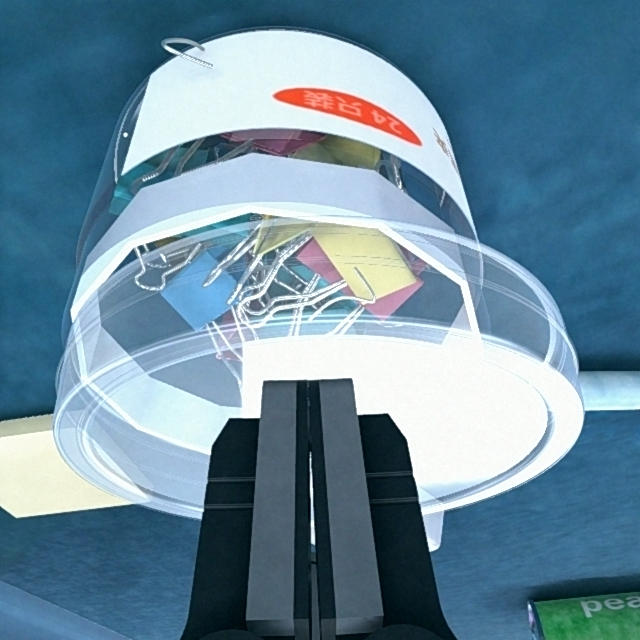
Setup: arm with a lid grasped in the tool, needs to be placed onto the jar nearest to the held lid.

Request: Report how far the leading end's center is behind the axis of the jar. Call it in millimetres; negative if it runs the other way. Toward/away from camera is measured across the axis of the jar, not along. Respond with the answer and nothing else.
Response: -6.3

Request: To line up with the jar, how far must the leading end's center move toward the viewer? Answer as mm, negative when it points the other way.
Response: -6.3

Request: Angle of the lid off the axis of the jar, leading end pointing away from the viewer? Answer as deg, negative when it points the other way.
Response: -7

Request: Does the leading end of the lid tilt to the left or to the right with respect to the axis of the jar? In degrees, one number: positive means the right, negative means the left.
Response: 0

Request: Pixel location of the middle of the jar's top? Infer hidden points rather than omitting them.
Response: (280, 365)

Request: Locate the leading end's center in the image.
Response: (317, 375)

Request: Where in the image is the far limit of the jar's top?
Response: (284, 462)

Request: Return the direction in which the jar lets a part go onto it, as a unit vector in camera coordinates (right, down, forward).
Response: [-0.03, -0.76, 0.65]

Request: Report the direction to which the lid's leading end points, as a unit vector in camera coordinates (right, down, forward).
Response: [-0.03, -0.83, 0.55]

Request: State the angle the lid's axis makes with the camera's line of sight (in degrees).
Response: 62°

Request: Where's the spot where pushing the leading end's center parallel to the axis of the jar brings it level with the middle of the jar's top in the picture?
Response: (316, 348)

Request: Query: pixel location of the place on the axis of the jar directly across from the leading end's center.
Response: (280, 392)
